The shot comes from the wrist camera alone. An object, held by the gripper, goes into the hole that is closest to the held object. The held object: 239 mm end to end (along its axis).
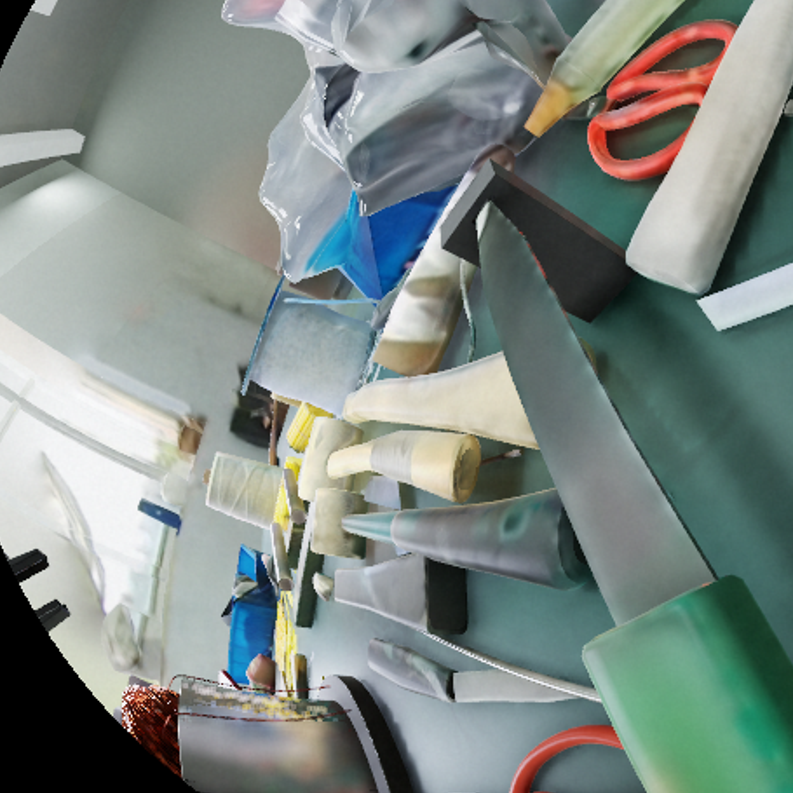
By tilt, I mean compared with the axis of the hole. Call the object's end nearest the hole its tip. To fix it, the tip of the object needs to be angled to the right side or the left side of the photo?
It needs to be angled to the right side.

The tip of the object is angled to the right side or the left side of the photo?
It is angled to the left side.
